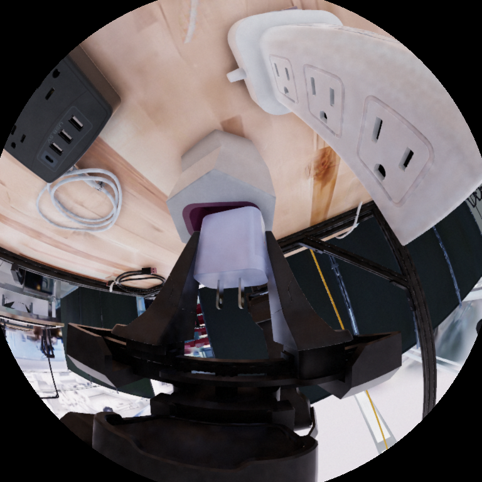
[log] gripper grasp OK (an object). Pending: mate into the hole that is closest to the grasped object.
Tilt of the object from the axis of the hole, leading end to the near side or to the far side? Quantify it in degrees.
7° to the near side
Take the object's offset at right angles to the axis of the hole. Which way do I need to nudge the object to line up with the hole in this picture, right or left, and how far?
Left, 8.4 mm
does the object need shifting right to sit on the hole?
no
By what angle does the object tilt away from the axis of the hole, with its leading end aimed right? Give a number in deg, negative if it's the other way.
-1
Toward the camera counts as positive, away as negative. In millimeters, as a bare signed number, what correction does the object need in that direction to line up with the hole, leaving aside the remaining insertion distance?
-3.3
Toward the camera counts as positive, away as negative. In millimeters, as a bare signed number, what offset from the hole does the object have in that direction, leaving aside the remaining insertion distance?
3.3
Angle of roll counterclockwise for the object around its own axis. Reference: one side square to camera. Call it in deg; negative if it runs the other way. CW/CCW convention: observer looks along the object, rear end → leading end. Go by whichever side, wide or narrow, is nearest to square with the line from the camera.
21
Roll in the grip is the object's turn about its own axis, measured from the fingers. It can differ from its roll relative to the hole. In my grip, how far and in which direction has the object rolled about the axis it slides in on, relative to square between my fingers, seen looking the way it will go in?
16° counterclockwise
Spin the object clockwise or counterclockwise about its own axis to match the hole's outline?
clockwise
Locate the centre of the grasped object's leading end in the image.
[233, 222]
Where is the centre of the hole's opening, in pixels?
[221, 223]
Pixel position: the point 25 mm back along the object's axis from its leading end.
[232, 253]
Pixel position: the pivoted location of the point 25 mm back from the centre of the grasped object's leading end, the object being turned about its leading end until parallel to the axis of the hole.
[231, 251]
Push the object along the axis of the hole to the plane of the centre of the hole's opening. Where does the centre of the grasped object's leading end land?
[233, 220]
